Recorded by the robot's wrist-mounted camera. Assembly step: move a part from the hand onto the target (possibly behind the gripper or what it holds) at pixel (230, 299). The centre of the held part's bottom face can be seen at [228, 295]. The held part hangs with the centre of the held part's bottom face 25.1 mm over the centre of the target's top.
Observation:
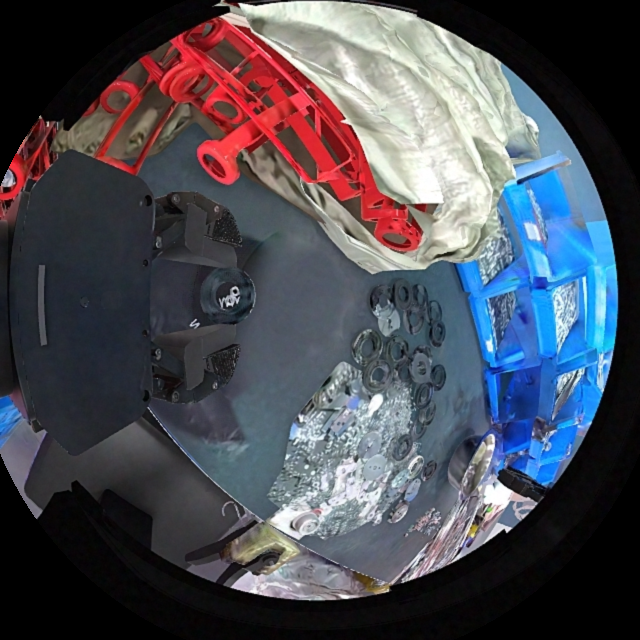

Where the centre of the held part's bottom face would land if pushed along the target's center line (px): [224, 299]
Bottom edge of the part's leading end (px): [228, 324]

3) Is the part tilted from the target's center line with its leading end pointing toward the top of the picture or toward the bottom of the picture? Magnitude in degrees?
6° up

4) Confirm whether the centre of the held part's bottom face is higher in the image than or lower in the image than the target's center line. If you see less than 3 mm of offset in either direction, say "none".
none

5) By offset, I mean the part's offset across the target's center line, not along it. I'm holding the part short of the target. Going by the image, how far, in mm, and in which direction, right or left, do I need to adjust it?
5 mm, right

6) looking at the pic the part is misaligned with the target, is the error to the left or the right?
to the left
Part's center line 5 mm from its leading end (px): [226, 295]
